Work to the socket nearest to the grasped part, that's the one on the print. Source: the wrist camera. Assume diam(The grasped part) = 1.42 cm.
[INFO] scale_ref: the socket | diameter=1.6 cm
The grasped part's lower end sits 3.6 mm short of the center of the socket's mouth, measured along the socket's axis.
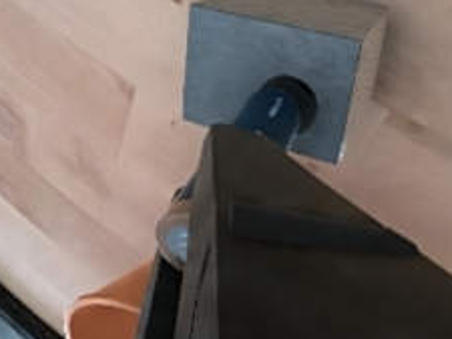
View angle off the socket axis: 28°

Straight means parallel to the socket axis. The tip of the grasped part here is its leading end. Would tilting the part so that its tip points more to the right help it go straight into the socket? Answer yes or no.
yes
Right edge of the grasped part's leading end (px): (301, 116)
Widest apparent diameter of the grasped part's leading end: 59 px
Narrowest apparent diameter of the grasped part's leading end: 50 px
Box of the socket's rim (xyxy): [256, 74, 318, 135]

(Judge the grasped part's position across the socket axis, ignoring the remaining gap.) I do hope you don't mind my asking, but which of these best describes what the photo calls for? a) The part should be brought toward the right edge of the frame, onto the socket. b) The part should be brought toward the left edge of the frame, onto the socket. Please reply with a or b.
a

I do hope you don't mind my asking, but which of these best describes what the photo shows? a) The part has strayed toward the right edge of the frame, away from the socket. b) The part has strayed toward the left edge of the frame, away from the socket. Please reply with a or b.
b
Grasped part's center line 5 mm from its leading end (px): (267, 123)

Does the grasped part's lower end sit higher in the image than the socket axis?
No

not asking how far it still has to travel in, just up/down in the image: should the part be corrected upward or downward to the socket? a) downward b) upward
b
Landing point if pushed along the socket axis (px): (277, 108)
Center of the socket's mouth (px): (286, 105)

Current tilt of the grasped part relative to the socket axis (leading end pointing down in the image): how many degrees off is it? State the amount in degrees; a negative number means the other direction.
-4
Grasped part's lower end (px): (272, 114)
